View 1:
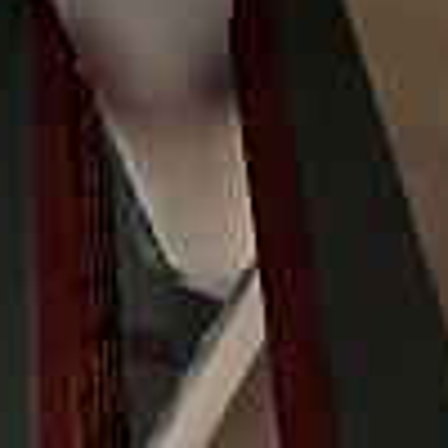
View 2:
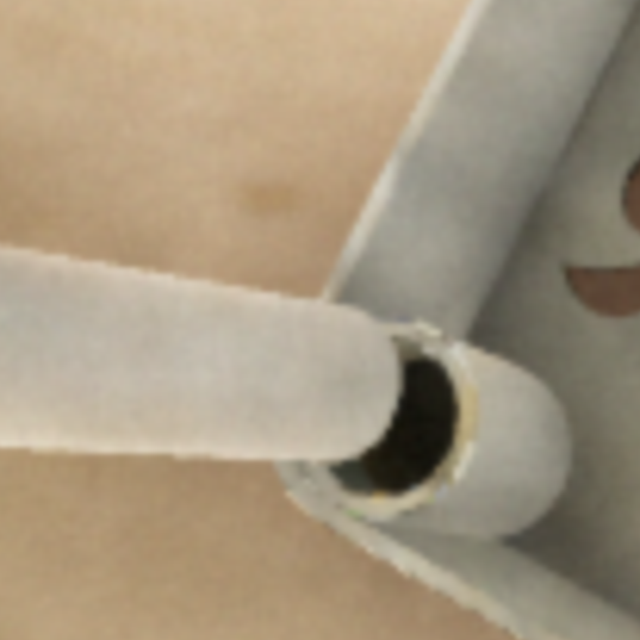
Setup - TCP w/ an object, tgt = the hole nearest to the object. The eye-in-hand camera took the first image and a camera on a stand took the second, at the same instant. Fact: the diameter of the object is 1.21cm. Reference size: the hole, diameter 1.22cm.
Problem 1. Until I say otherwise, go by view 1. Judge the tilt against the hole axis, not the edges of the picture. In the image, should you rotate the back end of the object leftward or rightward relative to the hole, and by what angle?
Leftward, 9°
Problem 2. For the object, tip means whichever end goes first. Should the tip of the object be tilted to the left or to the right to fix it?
The tip should be tilted to the right.
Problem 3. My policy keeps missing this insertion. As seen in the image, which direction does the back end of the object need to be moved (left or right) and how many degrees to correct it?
Left, 9 degrees
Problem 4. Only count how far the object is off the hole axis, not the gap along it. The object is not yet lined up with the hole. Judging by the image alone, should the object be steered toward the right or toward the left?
Toward the left
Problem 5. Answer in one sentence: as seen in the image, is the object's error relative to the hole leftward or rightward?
Its error is rightward.
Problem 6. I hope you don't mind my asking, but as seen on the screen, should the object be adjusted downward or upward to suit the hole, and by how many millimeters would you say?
Upward, 2.4 mm
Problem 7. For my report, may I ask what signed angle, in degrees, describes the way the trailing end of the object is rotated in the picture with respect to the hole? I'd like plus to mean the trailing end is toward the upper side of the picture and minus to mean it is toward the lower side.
+4°
